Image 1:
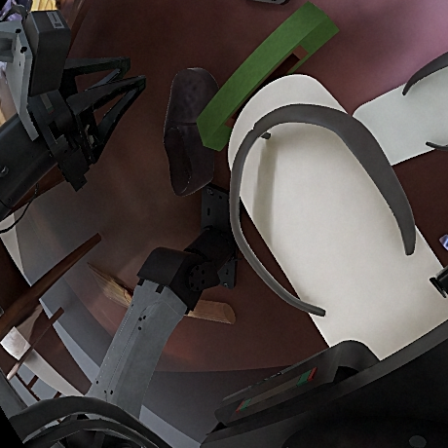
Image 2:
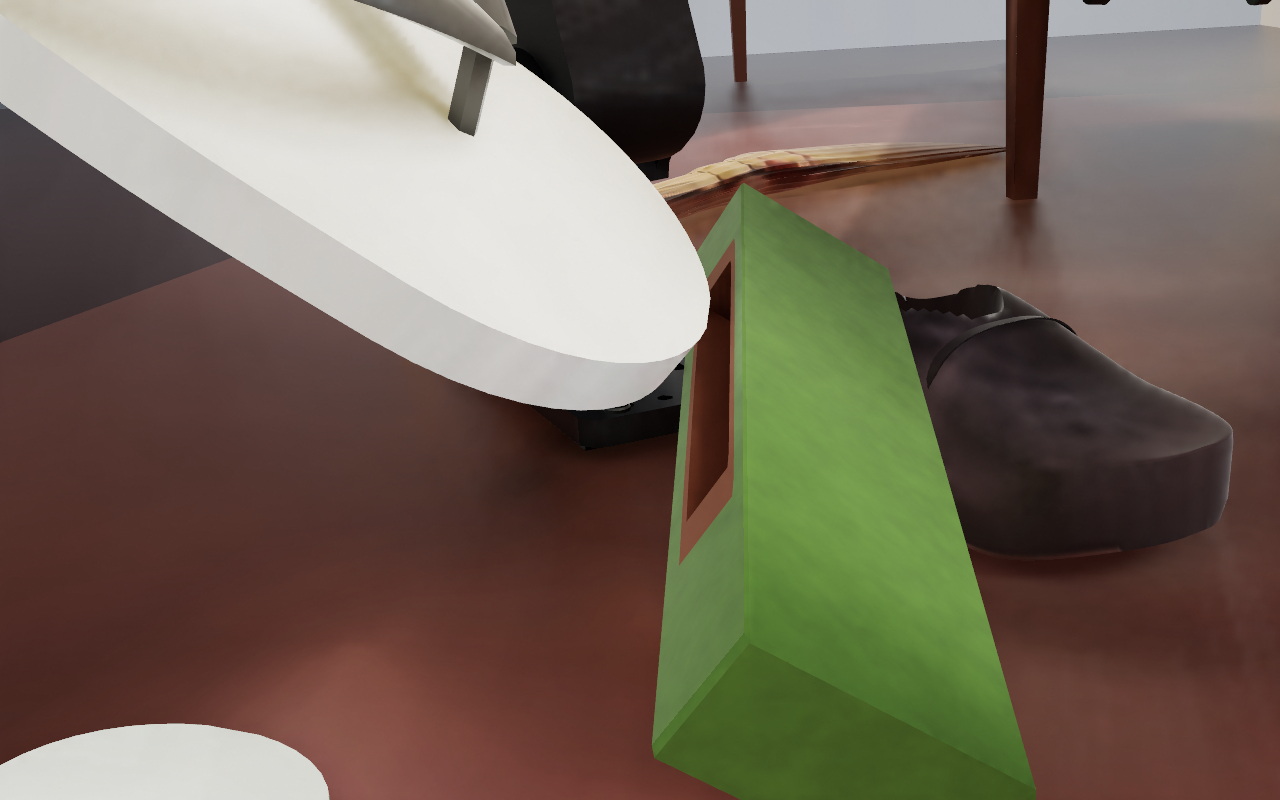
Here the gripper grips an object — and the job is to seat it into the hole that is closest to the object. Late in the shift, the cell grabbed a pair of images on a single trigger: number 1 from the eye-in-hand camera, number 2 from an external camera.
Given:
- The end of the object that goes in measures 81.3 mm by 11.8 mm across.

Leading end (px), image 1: (258, 98)
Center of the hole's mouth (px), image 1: (264, 88)
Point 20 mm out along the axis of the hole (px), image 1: (271, 100)
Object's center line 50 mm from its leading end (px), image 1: (276, 130)
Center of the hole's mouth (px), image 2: (711, 371)
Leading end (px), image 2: (692, 330)
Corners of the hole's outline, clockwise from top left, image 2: (731, 258), (728, 465), (685, 524), (699, 305)
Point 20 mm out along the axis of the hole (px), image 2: (616, 318)
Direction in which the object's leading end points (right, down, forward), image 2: [0.82, 0.51, 0.24]
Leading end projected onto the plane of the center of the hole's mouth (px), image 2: (715, 343)
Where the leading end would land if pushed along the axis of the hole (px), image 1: (256, 95)
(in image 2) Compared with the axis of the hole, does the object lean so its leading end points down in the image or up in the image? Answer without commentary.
Down
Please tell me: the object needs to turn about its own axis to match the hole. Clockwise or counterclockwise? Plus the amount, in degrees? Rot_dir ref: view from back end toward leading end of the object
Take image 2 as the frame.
Counterclockwise, 4°
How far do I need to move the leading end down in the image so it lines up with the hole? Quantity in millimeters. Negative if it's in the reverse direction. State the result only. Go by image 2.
+4.8
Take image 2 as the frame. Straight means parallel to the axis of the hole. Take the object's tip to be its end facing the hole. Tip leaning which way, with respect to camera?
Away from the camera.
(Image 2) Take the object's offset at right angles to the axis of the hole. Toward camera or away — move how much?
8.3 mm toward the camera.
